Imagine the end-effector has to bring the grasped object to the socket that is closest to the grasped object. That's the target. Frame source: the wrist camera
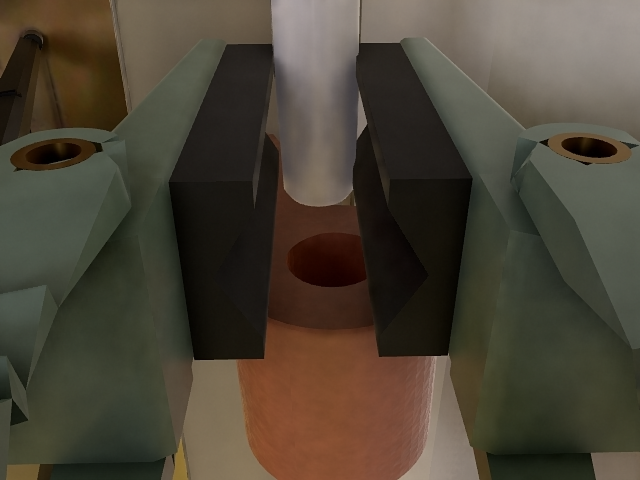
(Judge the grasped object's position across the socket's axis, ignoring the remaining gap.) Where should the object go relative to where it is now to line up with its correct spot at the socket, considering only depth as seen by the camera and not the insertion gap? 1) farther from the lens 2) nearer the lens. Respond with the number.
2
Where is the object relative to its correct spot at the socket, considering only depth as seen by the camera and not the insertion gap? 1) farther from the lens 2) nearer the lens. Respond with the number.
1
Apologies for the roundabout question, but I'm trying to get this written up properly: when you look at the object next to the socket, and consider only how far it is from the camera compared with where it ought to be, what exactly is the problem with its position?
It's too far from the camera
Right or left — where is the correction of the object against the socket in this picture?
Right
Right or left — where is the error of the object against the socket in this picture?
Left
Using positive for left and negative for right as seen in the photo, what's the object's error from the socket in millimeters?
+2 mm
